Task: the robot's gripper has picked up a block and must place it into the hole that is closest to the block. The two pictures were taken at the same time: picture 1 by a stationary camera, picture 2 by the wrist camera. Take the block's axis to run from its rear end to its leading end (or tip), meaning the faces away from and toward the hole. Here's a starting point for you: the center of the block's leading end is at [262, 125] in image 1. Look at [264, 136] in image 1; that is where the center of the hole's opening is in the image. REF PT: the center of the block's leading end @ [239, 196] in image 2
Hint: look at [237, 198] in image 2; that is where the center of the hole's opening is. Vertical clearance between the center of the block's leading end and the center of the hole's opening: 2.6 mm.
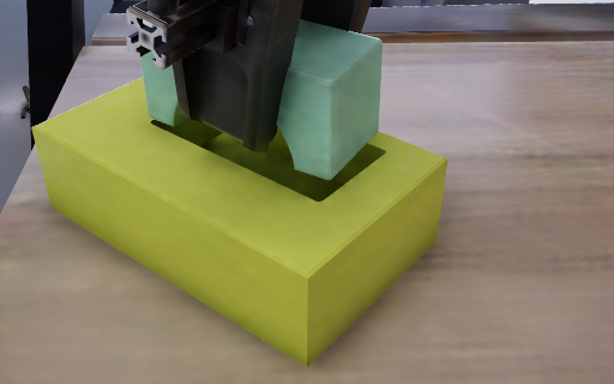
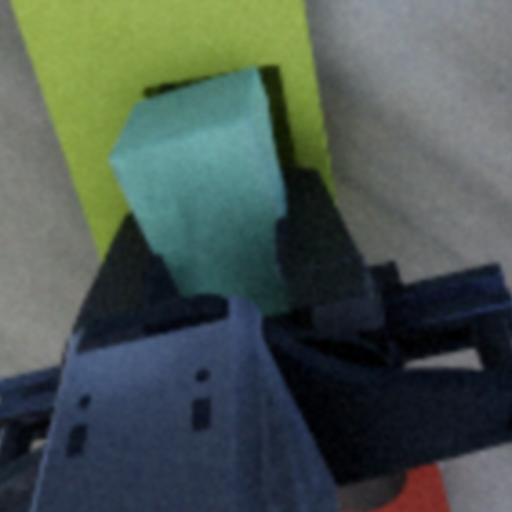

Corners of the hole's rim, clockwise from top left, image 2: [141, 88], [278, 62], [321, 294], [203, 311]
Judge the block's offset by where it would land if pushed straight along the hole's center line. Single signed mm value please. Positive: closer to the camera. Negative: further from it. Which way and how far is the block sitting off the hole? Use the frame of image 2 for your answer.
2.0
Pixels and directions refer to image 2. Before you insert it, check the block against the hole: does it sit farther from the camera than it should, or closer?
Closer
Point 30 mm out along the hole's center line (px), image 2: [231, 266]
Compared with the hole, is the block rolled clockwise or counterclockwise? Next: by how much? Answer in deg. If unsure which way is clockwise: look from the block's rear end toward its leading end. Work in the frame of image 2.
Counterclockwise, 7.6 degrees
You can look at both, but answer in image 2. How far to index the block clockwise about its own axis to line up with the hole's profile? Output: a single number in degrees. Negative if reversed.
7.6
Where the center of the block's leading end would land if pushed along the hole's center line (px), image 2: [239, 191]
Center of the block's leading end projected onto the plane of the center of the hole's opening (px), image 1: [262, 133]
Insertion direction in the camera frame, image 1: [-0.01, 0.81, 0.58]
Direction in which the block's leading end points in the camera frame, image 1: [-0.01, 0.80, 0.61]
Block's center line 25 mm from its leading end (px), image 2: [232, 254]
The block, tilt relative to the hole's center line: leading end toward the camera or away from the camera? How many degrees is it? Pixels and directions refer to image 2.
Toward, 1.2 degrees
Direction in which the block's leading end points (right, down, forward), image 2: [0.06, -0.48, 0.87]
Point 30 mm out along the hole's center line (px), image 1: [261, 40]
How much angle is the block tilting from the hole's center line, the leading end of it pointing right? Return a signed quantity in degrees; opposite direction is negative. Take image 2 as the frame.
0.9
